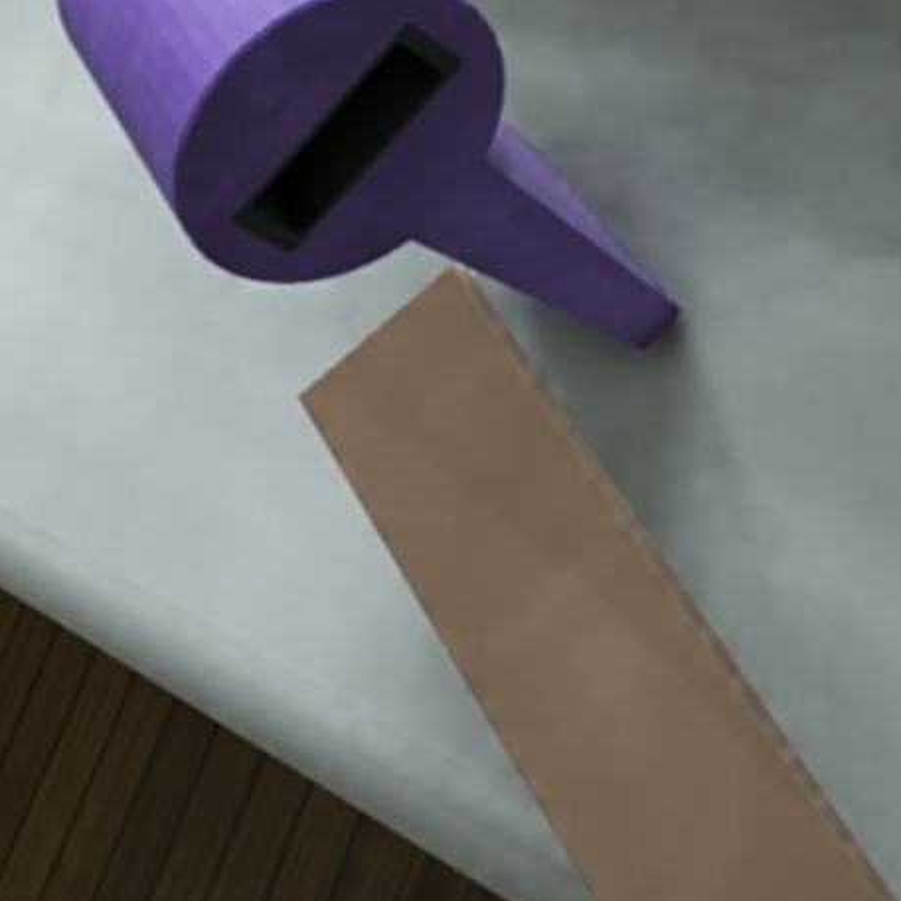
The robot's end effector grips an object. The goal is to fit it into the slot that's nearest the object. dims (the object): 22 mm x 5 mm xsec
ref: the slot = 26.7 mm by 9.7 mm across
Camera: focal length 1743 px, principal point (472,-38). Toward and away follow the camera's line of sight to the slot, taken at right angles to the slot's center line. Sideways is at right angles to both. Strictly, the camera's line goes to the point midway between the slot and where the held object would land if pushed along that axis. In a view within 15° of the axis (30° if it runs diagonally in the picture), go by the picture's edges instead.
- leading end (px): (383,333)
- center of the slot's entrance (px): (348,140)
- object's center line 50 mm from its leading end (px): (658,767)
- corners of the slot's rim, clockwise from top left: (398,41), (446,74), (300,236), (248,208)
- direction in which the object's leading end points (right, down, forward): [-0.53, -0.69, 0.50]
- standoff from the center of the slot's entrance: 29.2 mm
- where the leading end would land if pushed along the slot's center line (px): (272,171)
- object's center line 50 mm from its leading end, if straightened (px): (647,716)

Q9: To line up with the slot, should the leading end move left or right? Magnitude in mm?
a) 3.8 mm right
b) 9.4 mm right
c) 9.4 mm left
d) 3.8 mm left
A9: b

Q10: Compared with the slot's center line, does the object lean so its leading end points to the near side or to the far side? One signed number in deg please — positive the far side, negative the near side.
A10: -16

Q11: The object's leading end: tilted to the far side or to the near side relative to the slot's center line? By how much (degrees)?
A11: near side, 16°

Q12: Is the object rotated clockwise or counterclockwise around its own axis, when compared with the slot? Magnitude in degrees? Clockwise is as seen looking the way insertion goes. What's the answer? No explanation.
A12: clockwise, 2°
